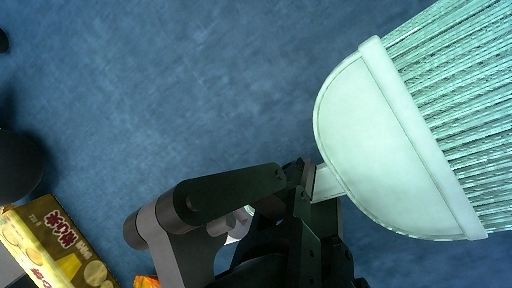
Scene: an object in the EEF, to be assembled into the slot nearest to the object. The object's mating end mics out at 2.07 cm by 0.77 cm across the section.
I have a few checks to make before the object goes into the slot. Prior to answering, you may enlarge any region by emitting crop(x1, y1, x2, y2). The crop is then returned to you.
crop(200, 160, 300, 260)
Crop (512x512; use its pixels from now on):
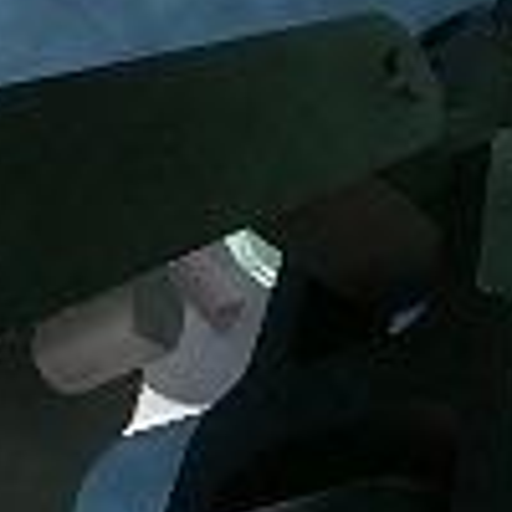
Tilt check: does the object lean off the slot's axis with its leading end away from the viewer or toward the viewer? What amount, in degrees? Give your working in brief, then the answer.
If it were straight, the object would be seen about 41° from end-on
It's seen about 48° from end-on
Its rear end leans 48 - 41 = 7° away from the viewer, so its leading end points toward the viewer
Final answer: toward, 7 degrees
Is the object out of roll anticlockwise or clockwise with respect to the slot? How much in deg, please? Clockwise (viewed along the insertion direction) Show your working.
Across its leading end, its midline runs from (225, 221) to (266, 272)
Matched to the slot, that would run from (225, 221) to (266, 272)
So it's rolled about 0°
Final answer: 0 degrees
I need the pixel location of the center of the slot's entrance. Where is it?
(191, 272)
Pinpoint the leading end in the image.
(245, 246)
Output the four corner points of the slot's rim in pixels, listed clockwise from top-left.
(160, 204), (248, 299), (223, 340), (132, 243)
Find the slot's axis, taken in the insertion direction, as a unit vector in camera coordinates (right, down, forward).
[-0.63, 0.44, 0.63]
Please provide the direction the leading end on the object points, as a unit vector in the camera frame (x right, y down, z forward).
[-0.73, 0.40, 0.55]
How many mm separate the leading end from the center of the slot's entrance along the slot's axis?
14.9 mm
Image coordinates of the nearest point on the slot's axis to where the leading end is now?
(247, 247)
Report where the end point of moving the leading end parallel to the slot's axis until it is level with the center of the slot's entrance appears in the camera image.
(189, 271)
